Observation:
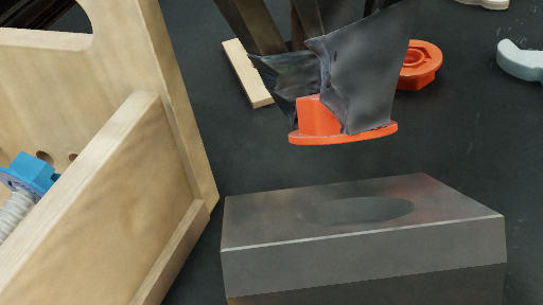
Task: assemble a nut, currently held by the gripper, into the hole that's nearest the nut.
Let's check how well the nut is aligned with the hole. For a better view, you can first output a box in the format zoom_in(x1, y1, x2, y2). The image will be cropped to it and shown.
zoom_in(240, 75, 470, 305)
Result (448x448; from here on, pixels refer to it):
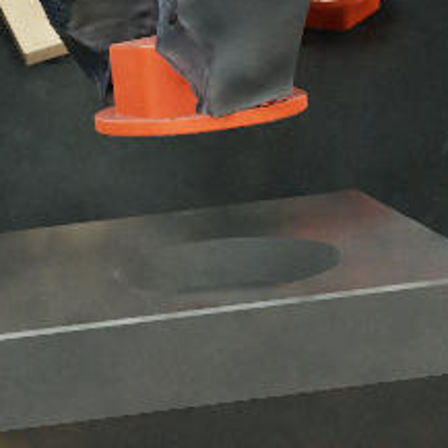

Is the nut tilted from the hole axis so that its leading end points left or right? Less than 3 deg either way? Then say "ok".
ok

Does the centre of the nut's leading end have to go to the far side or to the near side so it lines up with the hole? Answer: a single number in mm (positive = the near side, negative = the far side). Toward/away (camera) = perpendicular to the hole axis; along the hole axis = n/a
-1.4

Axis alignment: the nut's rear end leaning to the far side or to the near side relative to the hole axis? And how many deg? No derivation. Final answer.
1 deg to the near side
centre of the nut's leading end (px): [200, 119]
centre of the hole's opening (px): [227, 262]
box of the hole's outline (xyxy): [115, 236, 342, 293]
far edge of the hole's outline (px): [224, 238]
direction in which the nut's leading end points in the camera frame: [0.13, 0.98, 0.14]
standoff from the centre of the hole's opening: 24.5 mm
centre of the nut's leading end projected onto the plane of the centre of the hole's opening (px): [215, 265]
